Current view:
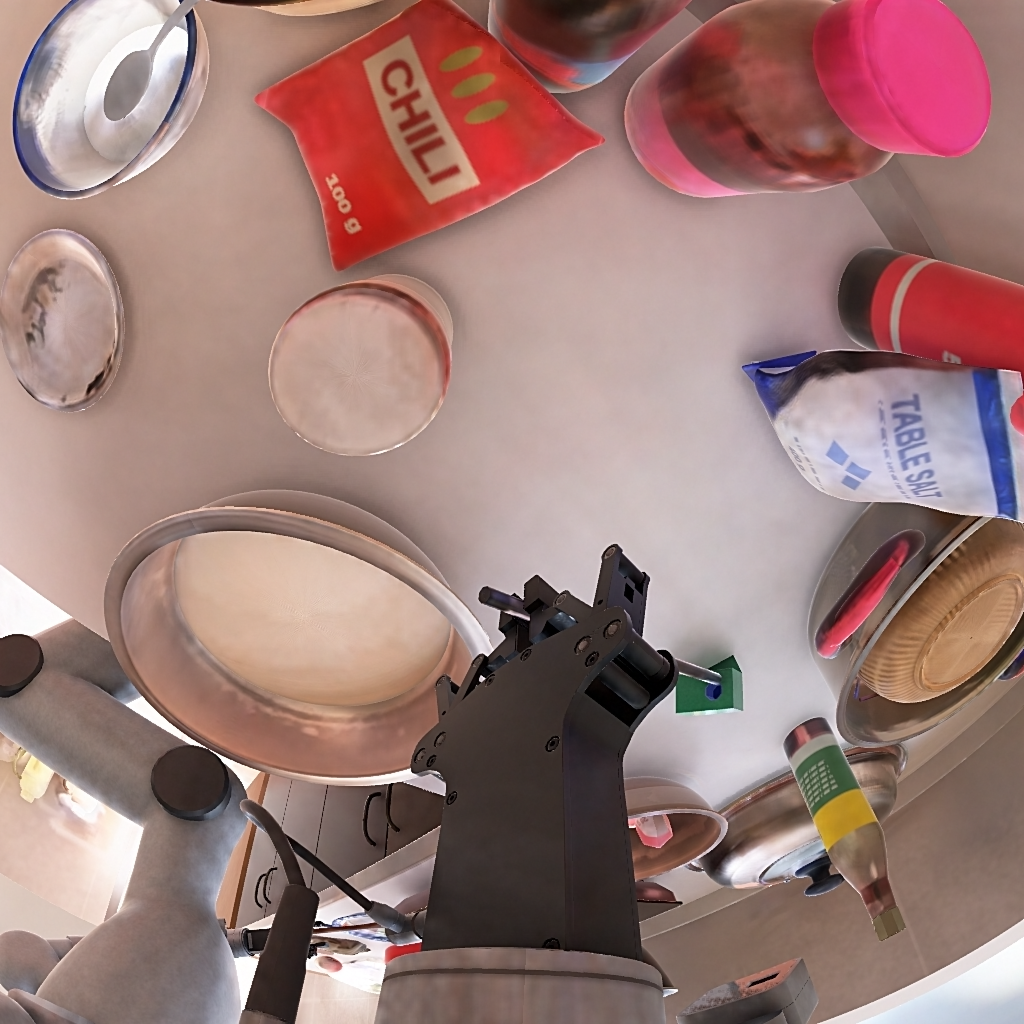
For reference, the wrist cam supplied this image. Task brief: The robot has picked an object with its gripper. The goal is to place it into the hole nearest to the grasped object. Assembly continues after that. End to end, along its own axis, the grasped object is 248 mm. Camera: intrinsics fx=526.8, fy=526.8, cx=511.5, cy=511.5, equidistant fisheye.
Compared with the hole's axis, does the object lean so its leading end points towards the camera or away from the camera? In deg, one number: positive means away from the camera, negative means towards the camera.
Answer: 0
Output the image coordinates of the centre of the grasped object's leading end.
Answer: (717, 679)
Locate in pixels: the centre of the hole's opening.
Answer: (713, 690)
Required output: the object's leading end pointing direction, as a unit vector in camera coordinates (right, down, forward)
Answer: [0.64, 0.37, 0.67]
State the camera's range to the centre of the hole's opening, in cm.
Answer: 39.9 cm
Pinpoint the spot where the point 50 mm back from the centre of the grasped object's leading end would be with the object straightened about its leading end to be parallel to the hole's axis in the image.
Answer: (693, 668)
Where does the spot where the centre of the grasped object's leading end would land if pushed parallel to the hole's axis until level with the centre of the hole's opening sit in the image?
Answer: (717, 679)
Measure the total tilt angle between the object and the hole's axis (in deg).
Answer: 2 degrees
